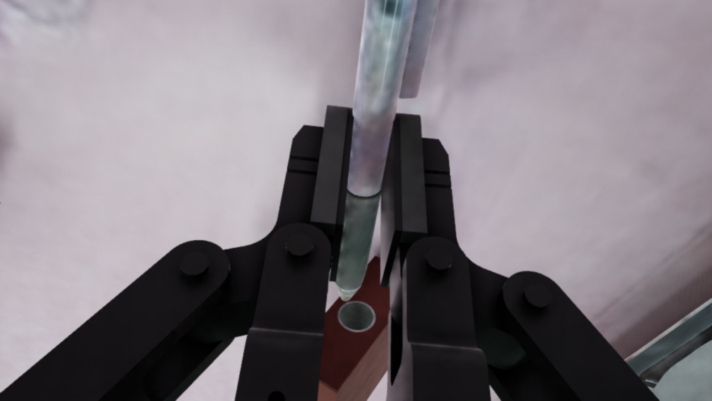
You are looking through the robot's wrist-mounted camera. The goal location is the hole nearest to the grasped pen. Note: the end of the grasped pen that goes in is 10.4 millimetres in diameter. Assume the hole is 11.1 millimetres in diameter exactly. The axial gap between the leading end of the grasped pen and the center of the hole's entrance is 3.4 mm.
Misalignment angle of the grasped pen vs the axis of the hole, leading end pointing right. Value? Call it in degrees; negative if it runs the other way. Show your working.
Leading end at (345, 297)
50 mm back along its center line: (361, 192)
If it were straight, that would be at (359, 182)
The difference has a component of 3.6 px right
At about 3.68 px/mm, that's 3.6 / 3.68 = 1.0 mm
Its rear end leans asin(1.0 / 50) = 1° that way, so its leading end points left
So: -1

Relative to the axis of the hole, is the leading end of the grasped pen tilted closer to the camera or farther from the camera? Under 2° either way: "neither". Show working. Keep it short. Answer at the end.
Leading end at (345, 297)
50 mm back along its center line: (361, 192)
If it were straight, that would be at (359, 182)
The difference has a component of 9.0 px closer to the camera
At about 2.37 px/mm, that's 9.0 / 2.37 = 3.8 mm
Its rear end leans asin(3.8 / 50) = 4° that way, so its leading end points farther from the camera
So: Farther

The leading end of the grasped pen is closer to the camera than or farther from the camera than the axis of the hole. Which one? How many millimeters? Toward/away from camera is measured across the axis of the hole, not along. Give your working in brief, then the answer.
Leading end at (345, 297), hole at (356, 316)
Gap along the axis ≈ 3.4 mm
Pushed straight in, it lands at (344, 304)
Its miss has a component of 10.1 px farther from the camera
Scale that way ≈ 2.42 px/mm
Offset = 10.1 / 2.42 = 4.2 mm
So: 4.2 mm farther
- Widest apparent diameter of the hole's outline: 33 px
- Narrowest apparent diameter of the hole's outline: 27 px
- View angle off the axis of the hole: 37°
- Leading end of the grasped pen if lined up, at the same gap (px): (357, 309)
